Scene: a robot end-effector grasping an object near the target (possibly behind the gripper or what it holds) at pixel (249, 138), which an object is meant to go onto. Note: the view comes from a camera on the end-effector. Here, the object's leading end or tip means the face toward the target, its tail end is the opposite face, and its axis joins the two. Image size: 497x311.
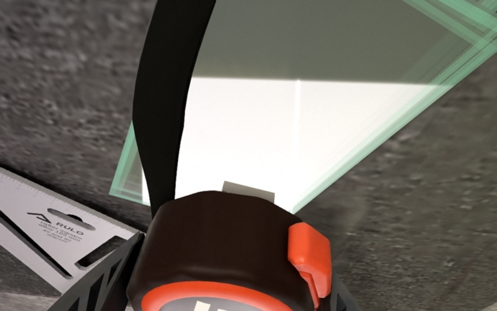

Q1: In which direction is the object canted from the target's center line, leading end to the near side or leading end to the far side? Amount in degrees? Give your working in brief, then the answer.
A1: If it were straight, the object would be seen about 55° from end-on
It's seen about 48° from end-on
Its tail end leans 55 - 48 = 7° to the near side, so its leading end points to the far side
Answer: Far side, 7°

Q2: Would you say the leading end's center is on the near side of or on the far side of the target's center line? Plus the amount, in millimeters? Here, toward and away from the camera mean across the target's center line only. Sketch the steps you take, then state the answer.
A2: Leading end at [205, 169], target at [249, 138]
Gap along the axis ≈ 22.7 mm
Pushed straight on, it lands at [215, 120]
Its miss has a component of 11.6 px to the near side
Scale that way ≈ 1.76 px/mm
Offset = 11.6 / 1.76 = 6.6 mm
Answer: Near side, 6.6 mm

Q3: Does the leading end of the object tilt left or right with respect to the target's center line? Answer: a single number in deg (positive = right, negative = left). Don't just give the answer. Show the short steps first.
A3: Leading end at [205, 169]
30 mm back along its center line: [184, 248]
If it were straight, that would be at [187, 255]
The difference has a component of 3.0 px left
At about 3.61 px/mm, that's 3.0 / 3.61 = 0.8 mm
Its tail end leans asin(0.8 / 30) = 2° that way, so its leading end points right
Answer: 2
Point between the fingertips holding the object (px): [229, 245]
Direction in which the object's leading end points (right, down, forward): [0.10, -0.70, 0.71]
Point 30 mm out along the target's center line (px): [240, 204]
